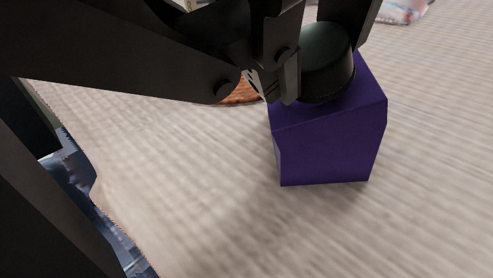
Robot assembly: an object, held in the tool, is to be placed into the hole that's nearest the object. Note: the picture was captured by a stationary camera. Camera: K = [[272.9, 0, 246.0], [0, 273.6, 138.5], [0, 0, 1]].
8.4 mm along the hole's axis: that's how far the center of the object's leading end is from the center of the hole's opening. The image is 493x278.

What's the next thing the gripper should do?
Swing the object's back end 2° right and 5° farther from the camera, pivoting on its leading end. Move the object 0.49 cm left and 0.64 cm farther from the camera. Then slide it straight in.
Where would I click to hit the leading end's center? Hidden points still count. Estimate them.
[319, 76]
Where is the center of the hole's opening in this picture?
[309, 84]
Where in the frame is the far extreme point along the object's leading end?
[313, 54]
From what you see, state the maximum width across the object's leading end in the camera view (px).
71
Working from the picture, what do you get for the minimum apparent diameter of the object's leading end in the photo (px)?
49
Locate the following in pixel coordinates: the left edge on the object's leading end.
[286, 86]
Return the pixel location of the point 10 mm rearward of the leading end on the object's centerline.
[314, 59]
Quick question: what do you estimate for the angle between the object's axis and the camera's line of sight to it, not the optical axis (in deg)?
45
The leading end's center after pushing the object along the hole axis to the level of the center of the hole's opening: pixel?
[321, 90]
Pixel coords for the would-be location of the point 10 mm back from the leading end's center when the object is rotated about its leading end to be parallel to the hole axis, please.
[315, 58]
